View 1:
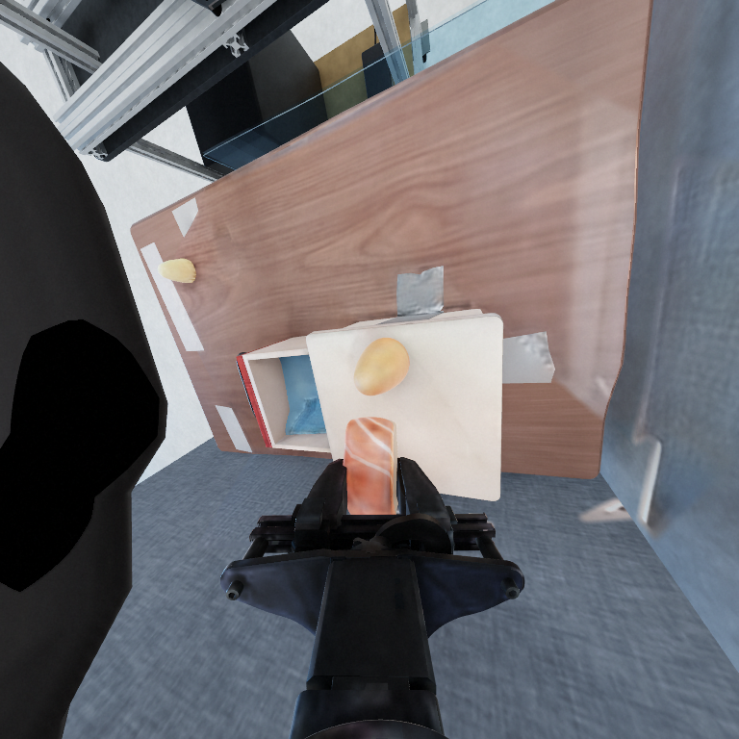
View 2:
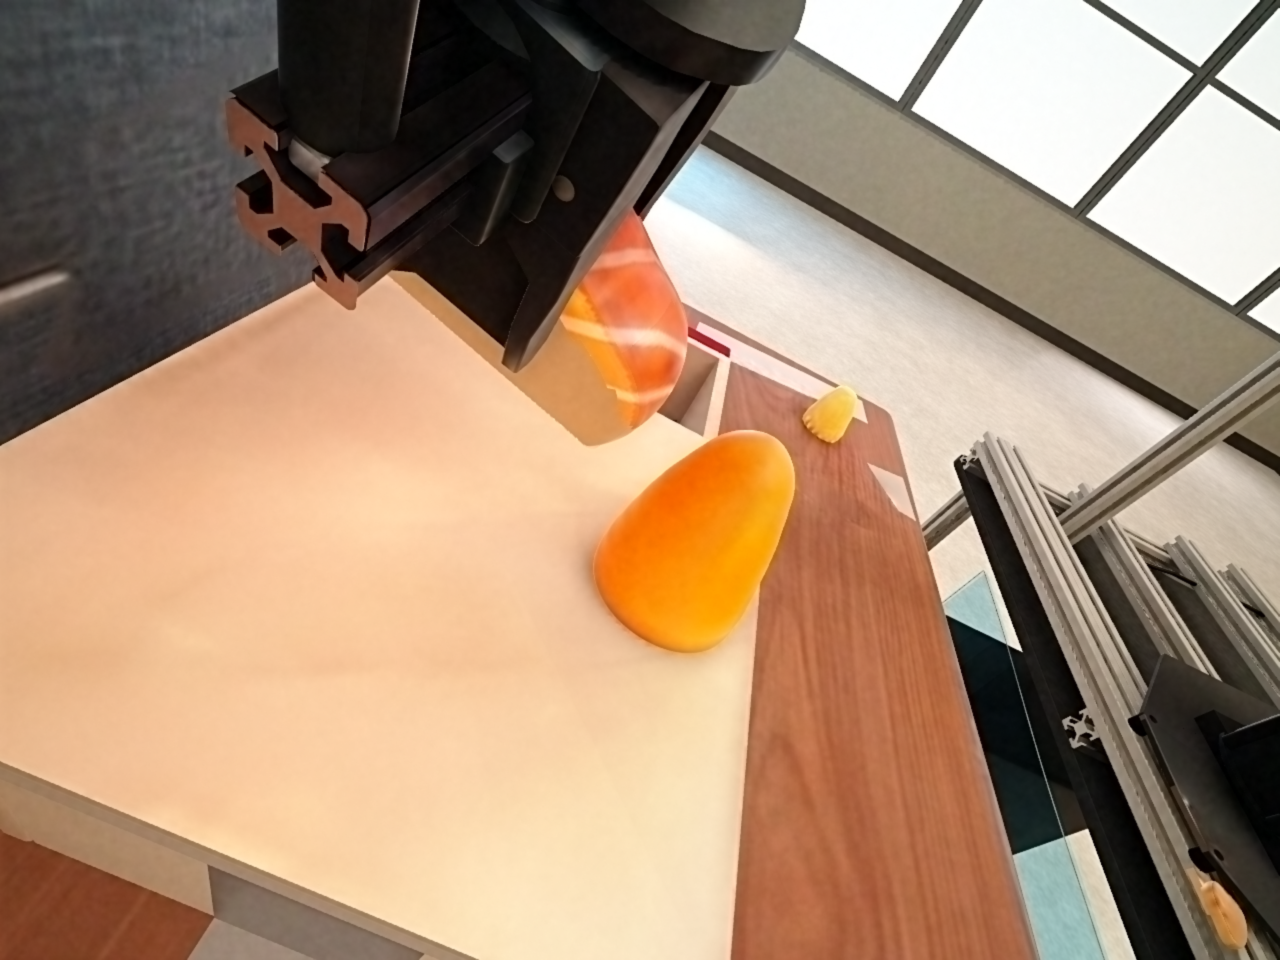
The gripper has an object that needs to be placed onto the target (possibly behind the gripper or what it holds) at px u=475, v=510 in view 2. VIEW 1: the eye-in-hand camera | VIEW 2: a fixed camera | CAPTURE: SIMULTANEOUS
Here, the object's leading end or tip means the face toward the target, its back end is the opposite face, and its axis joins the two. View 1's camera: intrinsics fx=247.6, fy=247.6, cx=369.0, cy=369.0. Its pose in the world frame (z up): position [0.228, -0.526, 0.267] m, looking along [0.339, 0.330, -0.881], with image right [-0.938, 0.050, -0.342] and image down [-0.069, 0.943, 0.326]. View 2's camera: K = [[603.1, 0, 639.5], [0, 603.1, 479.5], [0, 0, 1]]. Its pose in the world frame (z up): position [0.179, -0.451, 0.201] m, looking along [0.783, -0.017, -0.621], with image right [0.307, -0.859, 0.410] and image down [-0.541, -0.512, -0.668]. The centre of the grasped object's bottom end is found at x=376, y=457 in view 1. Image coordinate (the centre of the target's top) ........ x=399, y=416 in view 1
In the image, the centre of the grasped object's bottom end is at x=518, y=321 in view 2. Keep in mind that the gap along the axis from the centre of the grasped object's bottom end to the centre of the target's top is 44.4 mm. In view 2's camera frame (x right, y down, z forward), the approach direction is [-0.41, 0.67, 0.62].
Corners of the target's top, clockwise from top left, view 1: x=303, y=334, x=503, y=313, x=501, y=503, x=336, y=478
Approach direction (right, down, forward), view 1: [0.34, -0.33, 0.88]
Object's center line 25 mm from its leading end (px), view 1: x=366, y=474
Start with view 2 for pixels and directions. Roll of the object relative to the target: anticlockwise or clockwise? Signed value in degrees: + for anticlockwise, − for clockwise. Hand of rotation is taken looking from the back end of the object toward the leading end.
-1
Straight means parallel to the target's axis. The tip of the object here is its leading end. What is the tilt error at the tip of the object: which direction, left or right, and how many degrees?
Left, 16°
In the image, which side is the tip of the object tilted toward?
Left
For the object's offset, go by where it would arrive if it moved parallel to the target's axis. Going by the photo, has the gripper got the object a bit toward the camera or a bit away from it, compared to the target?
A bit away from the camera, 7 mm.
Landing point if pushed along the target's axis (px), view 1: x=393, y=422
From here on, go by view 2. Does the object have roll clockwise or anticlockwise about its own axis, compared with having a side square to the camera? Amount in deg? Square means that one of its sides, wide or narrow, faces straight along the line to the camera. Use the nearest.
Clockwise, 2 deg
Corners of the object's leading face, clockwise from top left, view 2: x=344, y=246, x=442, y=186, x=643, y=376, x=596, y=463
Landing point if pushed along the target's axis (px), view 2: x=462, y=483
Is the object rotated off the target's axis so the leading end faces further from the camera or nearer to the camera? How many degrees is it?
Further, 11 deg
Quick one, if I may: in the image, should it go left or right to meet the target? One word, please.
right
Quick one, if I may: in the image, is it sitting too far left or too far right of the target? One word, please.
left
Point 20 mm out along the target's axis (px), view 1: x=393, y=430
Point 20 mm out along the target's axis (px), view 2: x=499, y=447
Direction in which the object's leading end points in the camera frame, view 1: [0.25, -0.02, 0.97]
